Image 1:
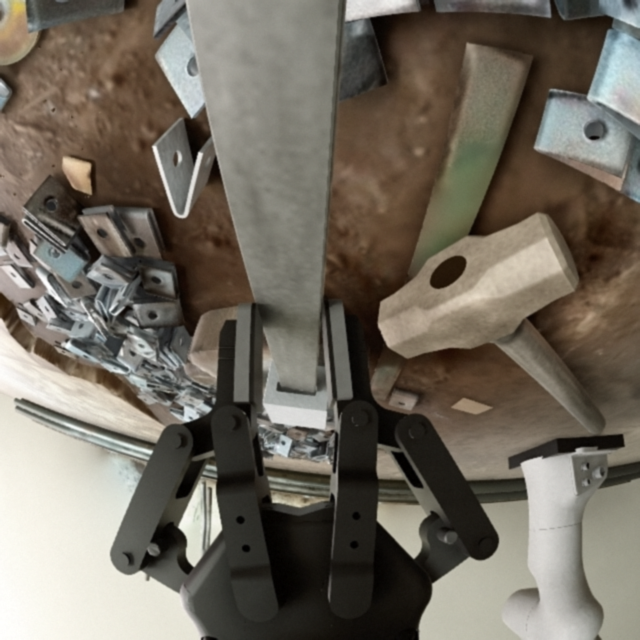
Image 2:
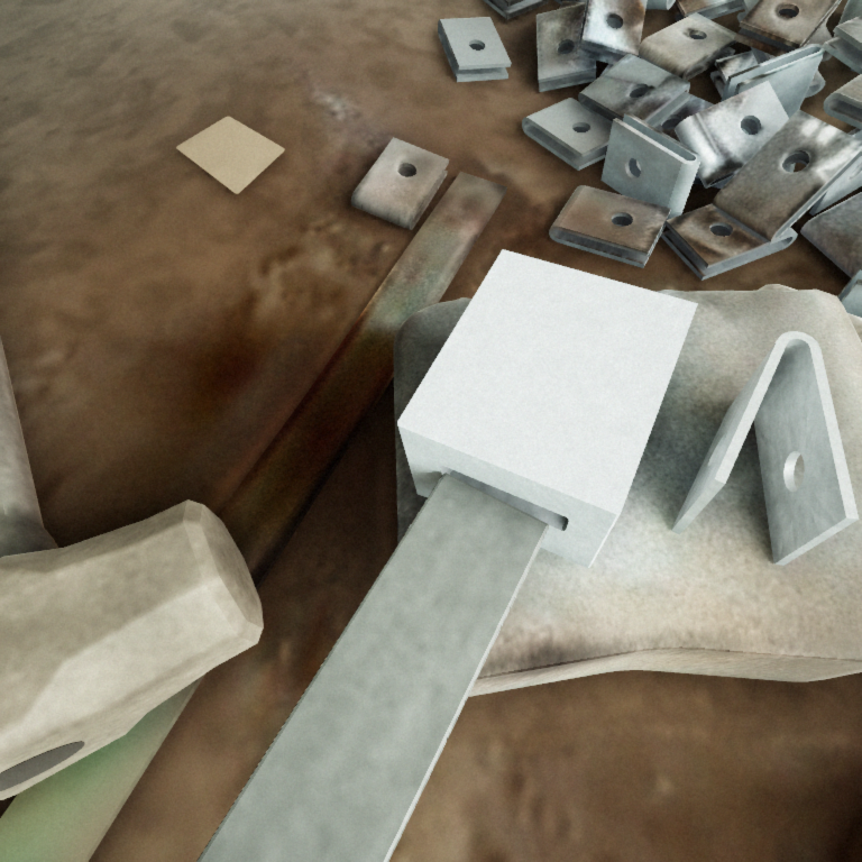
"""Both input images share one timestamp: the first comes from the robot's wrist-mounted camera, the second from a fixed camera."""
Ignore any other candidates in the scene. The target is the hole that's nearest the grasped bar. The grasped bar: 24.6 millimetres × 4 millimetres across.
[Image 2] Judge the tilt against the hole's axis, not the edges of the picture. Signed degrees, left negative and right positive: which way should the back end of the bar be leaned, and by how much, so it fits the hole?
+3°

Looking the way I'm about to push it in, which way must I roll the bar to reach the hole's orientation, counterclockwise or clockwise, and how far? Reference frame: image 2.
Counterclockwise, 4°.

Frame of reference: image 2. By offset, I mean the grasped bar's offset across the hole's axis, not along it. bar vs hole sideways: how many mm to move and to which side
1 mm, right

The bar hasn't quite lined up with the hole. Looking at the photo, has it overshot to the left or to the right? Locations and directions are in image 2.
It has overshot to the left.

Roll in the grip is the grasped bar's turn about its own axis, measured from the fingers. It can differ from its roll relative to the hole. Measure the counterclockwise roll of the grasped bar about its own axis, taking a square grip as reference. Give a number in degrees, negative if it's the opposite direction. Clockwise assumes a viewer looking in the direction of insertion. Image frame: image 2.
-14

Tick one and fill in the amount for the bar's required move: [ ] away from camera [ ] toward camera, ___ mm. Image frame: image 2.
Toward camera, 1 mm

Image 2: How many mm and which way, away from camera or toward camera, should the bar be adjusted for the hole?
1 mm toward the camera.

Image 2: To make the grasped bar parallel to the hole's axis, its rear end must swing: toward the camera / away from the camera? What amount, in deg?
Away, 6°

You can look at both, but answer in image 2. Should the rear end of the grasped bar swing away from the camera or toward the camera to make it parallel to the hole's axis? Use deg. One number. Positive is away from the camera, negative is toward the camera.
6
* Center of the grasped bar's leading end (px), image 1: [298, 387]
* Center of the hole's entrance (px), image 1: [296, 388]
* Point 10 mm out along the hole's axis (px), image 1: [295, 383]
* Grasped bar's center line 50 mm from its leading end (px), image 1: [295, 365]
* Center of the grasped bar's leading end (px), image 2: [495, 500]
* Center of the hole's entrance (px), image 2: [502, 498]
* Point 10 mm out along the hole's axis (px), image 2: [482, 539]
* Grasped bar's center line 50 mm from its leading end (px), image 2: [364, 735]
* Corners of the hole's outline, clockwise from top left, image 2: [440, 464], [569, 518], [565, 532], [443, 479]
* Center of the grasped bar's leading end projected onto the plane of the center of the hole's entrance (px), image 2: [496, 497]
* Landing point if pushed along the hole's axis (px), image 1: [298, 387]

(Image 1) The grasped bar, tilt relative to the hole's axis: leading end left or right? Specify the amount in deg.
0°

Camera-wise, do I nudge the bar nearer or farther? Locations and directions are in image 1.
nearer

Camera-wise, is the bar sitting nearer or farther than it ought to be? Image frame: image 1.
farther
